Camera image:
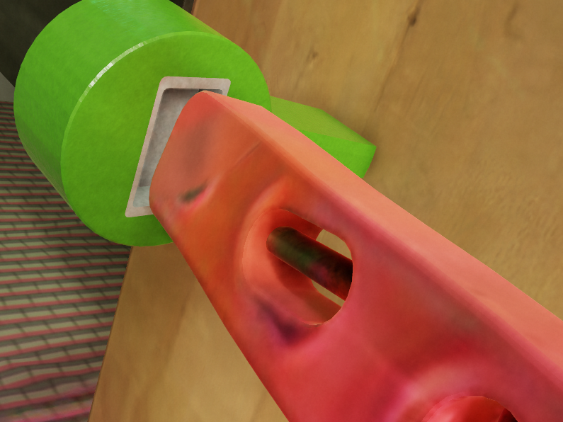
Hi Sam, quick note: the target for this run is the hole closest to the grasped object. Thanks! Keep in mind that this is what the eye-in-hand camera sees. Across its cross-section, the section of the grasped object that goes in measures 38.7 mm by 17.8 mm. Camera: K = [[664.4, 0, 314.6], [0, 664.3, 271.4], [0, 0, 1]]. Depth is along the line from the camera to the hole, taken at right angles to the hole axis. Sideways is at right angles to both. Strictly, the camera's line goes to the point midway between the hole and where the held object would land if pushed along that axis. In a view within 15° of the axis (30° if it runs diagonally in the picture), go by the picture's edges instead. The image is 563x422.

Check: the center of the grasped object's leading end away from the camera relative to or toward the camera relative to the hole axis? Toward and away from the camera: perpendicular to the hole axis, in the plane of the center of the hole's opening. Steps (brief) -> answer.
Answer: Leading end at (194, 147), hole at (177, 149)
Gap along the axis ≈ 16.3 mm
Pushed straight in, it lands at (166, 122)
Its miss has a component of 25.5 px toward the camera
Scale that way ≈ 2.64 px/mm
Offset = 25.5 / 2.64 = 9.7 mm
Final answer: Toward
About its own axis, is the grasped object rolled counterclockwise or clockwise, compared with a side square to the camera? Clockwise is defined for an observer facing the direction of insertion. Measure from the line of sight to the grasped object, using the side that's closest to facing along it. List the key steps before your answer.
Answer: Across its leading end, its midline runs from (176, 187) to (213, 105)
Square to the camera, that would run from (161, 178) to (228, 115)
So it's rolled about 24° counterclockwise
Final answer: Counterclockwise
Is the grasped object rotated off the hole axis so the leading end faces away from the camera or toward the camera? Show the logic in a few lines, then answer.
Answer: Leading end at (194, 147)
50 mm back along its center line: (268, 224)
If it were straight, that would be at (301, 240)
The difference has a component of 30.3 px toward the camera
At about 2.62 px/mm, that's 30.3 / 2.62 = 11.6 mm
Its back end leans asin(11.6 / 50) = 13° that way, so its leading end points away from the camera
Final answer: Away
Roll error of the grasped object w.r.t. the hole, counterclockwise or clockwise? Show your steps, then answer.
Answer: Across its leading end, its midline runs from (176, 187) to (213, 105)
Matched to the hole, that would run from (184, 189) to (206, 102)
So it's rolled about 10° clockwise
Final answer: Clockwise
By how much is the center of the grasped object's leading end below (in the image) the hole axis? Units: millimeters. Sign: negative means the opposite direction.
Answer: -3.9
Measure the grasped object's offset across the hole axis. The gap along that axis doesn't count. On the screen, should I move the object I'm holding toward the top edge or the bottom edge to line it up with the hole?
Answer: bottom
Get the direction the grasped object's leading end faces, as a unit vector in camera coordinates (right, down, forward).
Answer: [-0.47, -0.49, 0.73]
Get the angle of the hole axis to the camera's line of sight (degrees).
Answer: 41°
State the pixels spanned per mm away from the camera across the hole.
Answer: 2.5
